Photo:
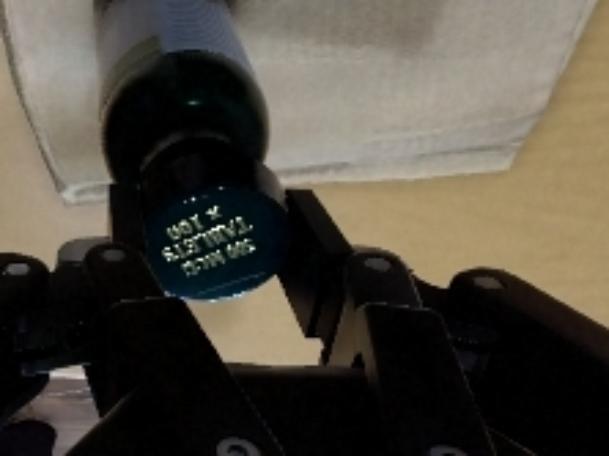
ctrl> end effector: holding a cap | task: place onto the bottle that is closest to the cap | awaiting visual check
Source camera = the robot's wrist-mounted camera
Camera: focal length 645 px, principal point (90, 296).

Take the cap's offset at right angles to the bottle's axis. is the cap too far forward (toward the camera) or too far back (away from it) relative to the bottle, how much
too far back, 3.4 mm
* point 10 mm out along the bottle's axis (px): (200, 210)
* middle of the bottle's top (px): (195, 188)
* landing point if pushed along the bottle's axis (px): (203, 197)
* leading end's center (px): (206, 213)
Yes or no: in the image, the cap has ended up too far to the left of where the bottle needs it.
No
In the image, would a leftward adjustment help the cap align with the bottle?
Yes
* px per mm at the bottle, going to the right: 3.8
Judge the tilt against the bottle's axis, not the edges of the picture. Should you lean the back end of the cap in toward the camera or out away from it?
toward
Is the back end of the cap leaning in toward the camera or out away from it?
away
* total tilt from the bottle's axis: 6°
